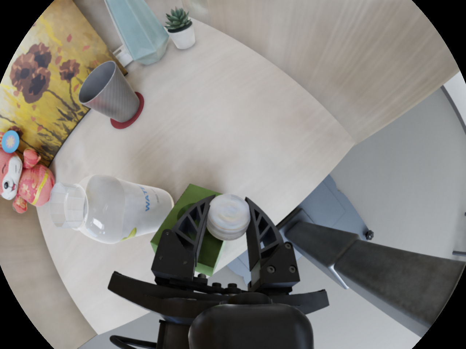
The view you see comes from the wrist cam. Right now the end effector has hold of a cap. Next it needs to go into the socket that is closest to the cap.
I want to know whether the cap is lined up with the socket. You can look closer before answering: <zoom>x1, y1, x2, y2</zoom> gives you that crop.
<zoom>110, 140, 290, 320</zoom>
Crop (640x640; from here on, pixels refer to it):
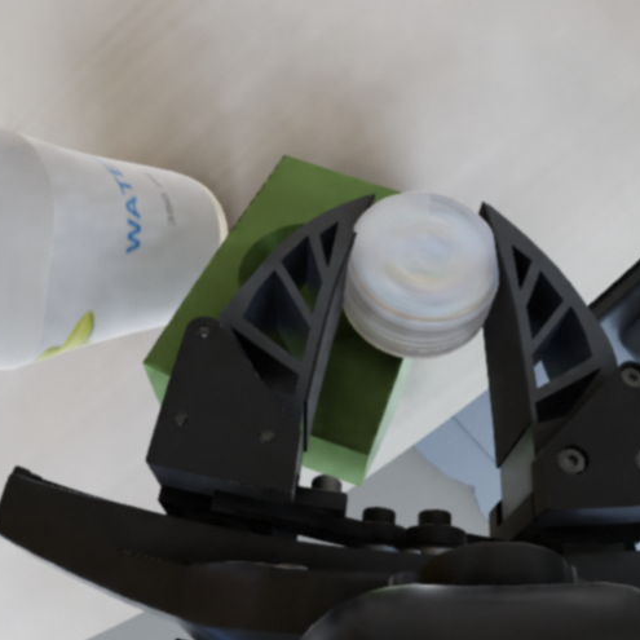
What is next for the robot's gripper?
Swing the cap's tail end 10 degrees away from the camera, pivoting on its leading end. Move the cap 28.7 mm left and 6.9 mm away from the camera. Then guide it straight in.
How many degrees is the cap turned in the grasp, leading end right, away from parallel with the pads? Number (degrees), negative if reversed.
0
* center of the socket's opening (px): [313, 279]
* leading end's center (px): [415, 290]
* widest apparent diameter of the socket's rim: 152 px
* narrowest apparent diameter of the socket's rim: 120 px
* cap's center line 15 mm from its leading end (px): [423, 263]
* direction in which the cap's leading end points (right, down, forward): [-0.16, 0.67, 0.72]
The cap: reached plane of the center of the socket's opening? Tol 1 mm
no
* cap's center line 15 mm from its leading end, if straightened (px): [424, 255]
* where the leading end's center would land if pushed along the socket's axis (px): [409, 313]
